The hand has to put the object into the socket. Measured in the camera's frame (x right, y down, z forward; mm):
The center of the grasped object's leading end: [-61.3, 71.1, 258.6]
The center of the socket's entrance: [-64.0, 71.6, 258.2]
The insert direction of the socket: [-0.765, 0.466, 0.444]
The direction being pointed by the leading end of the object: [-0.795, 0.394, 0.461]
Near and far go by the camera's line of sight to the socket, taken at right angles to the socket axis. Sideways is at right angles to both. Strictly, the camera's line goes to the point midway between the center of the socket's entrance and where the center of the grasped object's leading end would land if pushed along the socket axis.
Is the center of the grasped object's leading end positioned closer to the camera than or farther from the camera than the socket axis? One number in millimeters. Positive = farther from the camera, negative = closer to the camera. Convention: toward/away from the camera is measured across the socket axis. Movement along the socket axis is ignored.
1.6
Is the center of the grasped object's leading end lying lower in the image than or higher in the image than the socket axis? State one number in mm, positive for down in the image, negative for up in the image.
0.7
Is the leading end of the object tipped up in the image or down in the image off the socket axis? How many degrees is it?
Up, 4.5°
